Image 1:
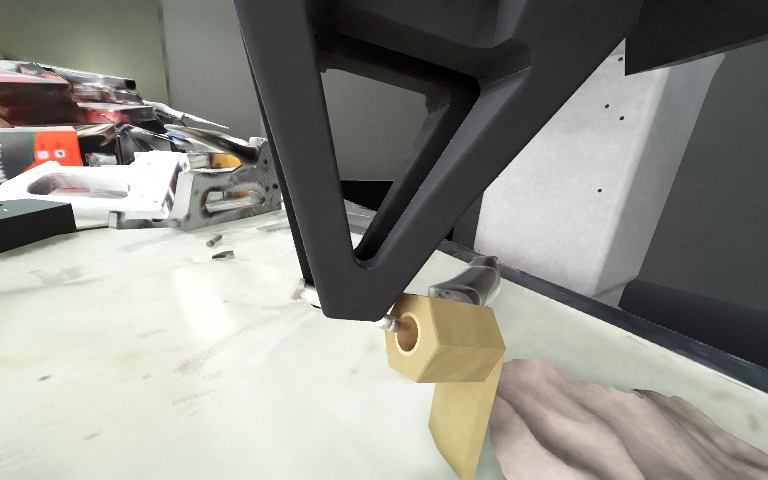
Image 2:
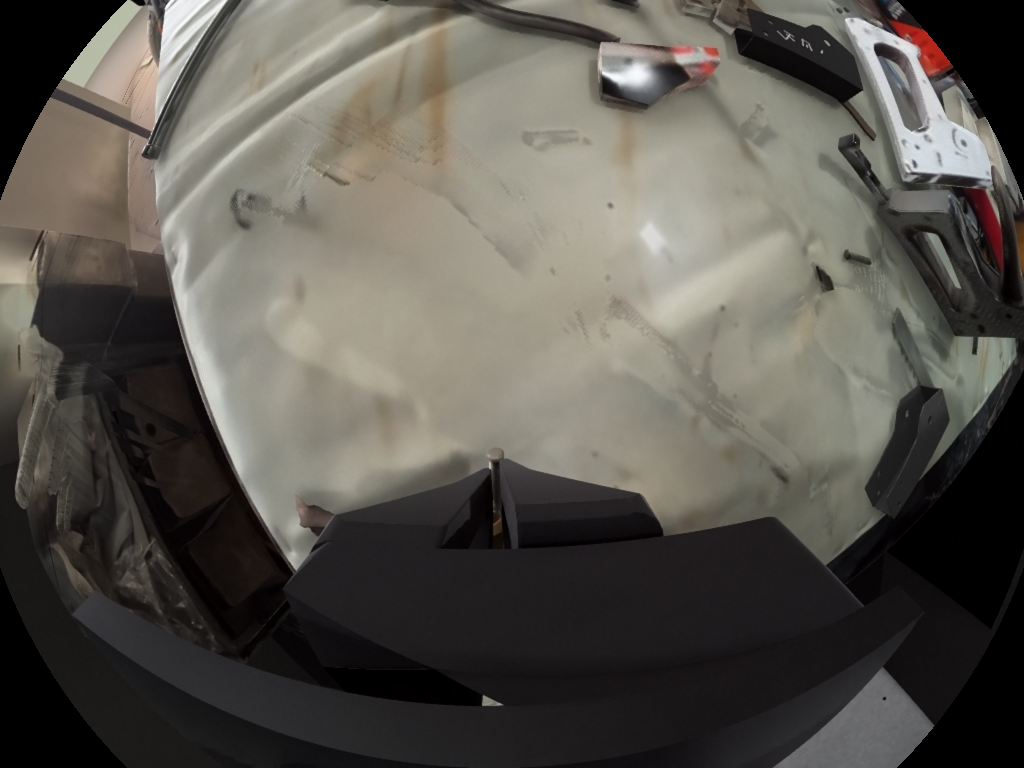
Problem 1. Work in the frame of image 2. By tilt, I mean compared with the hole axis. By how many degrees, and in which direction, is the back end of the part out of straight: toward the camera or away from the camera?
11°, toward the camera

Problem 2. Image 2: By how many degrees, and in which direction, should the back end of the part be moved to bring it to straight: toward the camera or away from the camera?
11°, away from the camera

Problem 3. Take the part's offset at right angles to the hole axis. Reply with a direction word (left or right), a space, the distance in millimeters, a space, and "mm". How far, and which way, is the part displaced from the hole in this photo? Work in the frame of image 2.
right 4 mm

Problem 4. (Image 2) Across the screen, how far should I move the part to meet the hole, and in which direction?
4 mm to the left

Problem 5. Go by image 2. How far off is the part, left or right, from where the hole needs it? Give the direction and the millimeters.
4 mm right

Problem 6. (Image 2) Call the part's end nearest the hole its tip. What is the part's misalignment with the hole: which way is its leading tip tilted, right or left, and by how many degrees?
Left, 11 degrees
